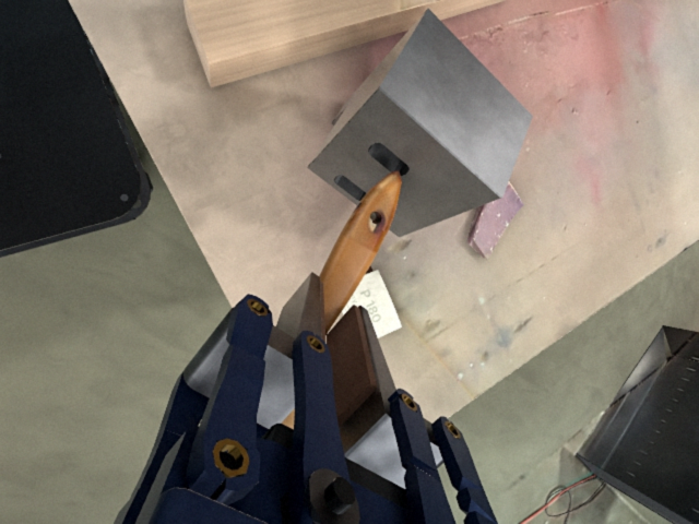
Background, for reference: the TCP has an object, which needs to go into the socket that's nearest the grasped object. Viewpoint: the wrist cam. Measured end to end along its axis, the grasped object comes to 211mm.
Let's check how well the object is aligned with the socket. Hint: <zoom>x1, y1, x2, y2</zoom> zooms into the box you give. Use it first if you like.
<zoom>310, 110, 500, 300</zoom>
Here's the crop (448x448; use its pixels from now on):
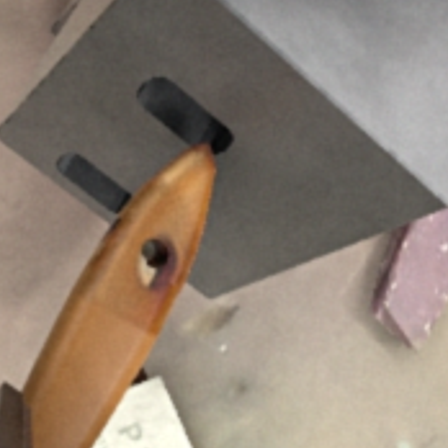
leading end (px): (205, 146)
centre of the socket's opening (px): (184, 117)
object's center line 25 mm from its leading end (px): (158, 233)
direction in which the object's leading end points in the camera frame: [0.45, -0.83, 0.35]
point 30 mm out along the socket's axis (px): (128, 221)
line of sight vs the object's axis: 55°
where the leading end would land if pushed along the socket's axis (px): (209, 138)
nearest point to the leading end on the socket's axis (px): (180, 125)

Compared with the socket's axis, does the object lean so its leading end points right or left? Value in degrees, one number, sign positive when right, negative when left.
1

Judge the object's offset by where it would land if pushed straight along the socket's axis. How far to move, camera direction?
2.3 mm toward the camera.

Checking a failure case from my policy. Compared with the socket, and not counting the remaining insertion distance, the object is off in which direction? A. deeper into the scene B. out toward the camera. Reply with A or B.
A
